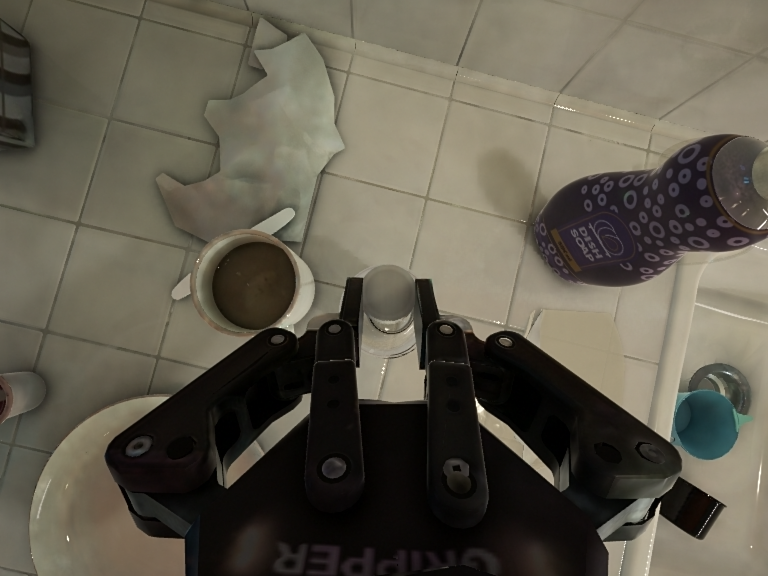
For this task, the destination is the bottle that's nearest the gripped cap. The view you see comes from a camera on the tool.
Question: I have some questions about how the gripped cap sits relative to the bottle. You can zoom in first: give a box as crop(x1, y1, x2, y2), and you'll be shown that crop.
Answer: crop(330, 240, 450, 360)
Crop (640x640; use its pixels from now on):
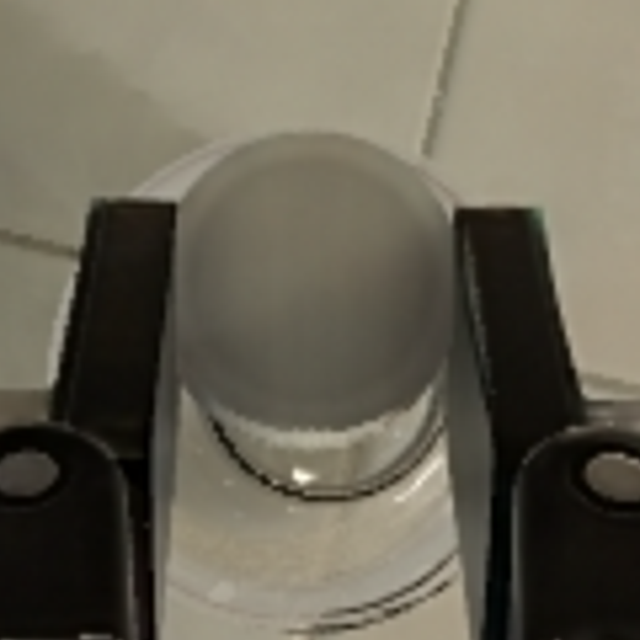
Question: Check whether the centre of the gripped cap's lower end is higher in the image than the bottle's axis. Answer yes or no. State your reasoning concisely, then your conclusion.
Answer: Leading end at x=306, y=301, bottle at x=330, y=375
Gap along the axis ≈ 27.7 mm
Pushed straight on, it lands at x=290, y=312
Its miss has a component of 63.2 px toward the top of the picture
Scale that way ≈ 10.03 px/mm
Offset = 63.2 / 10.03 = 6.3 mm
Answer: Yes
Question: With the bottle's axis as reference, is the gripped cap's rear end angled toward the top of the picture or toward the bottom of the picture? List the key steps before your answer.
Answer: Leading end at x=306, y=301
10 mm back along its center line: x=310, y=283
If it were straight, that would be at x=312, y=296
The difference has a component of 12.7 px toward the top of the picture
At about 12.18 px/mm, that's 12.7 / 12.18 = 1.0 mm
Its rear end leans asin(1.0 / 10) = 6° that way, so its leading end points toward the bottom of the picture
Answer: Up
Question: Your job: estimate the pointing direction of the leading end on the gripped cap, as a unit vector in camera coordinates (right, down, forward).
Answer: [-0.03, 0.17, 0.99]
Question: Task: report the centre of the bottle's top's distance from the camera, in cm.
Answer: 21.0 cm
